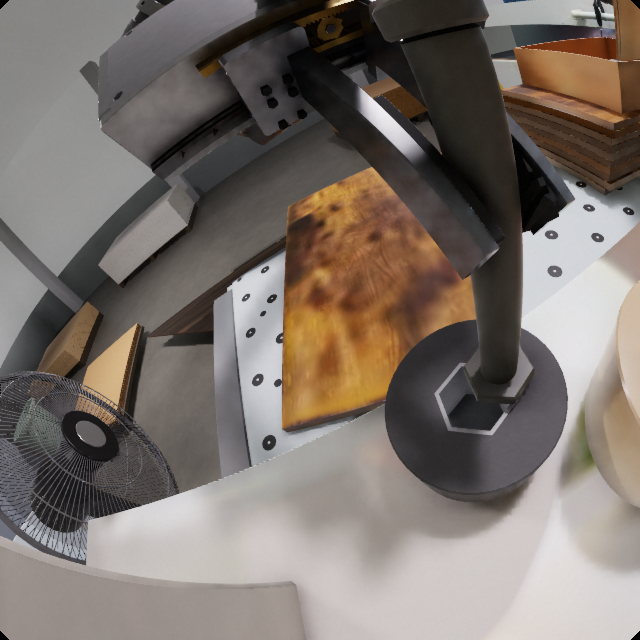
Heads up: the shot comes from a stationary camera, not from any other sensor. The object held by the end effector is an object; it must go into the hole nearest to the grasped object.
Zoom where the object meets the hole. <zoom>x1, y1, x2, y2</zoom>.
<zoom>260, 120, 640, 500</zoom>
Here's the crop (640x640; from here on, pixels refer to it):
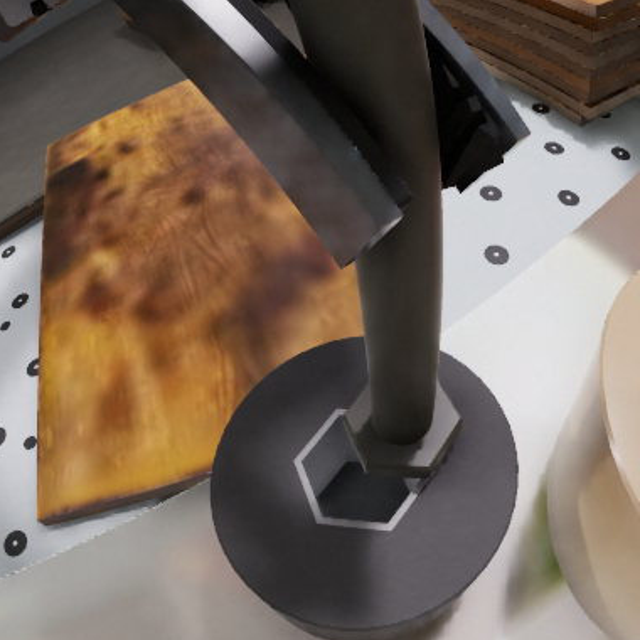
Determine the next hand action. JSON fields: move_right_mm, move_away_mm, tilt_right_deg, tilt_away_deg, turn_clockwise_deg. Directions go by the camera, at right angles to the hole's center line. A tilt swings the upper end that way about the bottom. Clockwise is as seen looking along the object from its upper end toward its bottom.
{"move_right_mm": -11.0, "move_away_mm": -10.3, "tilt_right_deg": 1, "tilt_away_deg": -1, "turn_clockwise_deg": 0}
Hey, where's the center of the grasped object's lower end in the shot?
(402, 428)
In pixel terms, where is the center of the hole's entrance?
(363, 466)
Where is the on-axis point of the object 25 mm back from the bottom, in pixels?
(402, 379)
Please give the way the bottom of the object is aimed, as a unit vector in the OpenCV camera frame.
[0.46, 0.60, 0.65]
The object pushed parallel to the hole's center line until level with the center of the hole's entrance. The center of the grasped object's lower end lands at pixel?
(401, 430)
